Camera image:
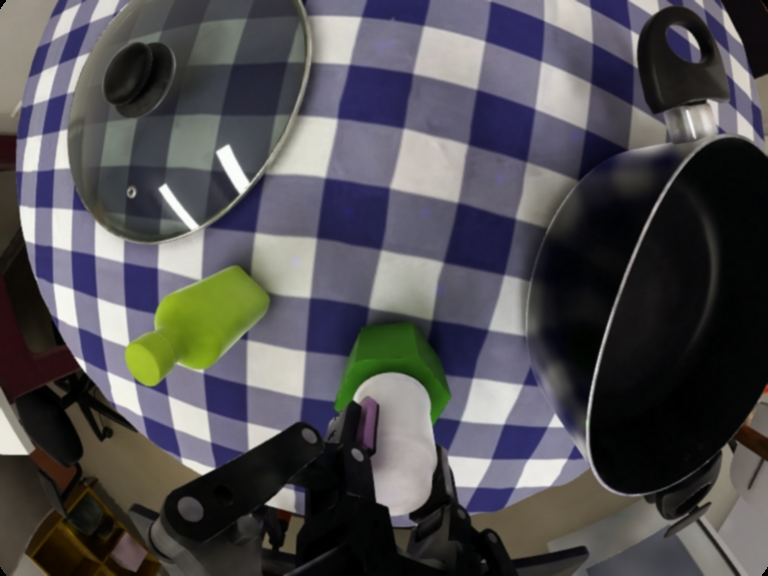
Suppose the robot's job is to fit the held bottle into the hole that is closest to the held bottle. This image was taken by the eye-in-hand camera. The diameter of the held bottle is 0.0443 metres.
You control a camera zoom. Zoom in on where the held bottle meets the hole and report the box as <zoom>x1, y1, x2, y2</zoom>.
<zoom>310, 330, 510, 530</zoom>
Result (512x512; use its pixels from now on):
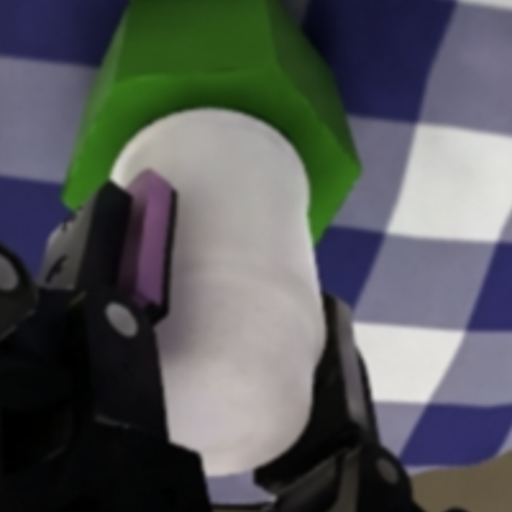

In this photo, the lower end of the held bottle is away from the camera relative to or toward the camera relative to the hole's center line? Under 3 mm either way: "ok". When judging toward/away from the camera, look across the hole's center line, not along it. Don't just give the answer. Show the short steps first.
Leading end at (208, 196), hole at (210, 189)
Gap along the axis ≈ 6.1 mm
Pushed straight in, it lands at (208, 181)
Its miss has a component of 7.6 px toward the camera
Scale that way ≈ 3.55 px/mm
Offset = 7.6 / 3.55 = 2.1 mm
Final answer: ok

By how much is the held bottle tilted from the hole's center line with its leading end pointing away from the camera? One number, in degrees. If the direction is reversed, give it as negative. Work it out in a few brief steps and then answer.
If it were straight, the held bottle would be seen about 35° from end-on
It's seen about 31° from end-on
Its rear end leans 35 - 31 = 4° toward the camera, so its leading end points away from the camera
Final answer: +4

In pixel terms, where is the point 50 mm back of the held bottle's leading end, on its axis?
(209, 342)

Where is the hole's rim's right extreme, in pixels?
(308, 187)

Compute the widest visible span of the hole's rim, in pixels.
196 px

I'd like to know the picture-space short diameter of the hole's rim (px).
158 px

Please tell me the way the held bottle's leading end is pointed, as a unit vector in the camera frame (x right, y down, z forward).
[0.01, -0.18, 0.98]
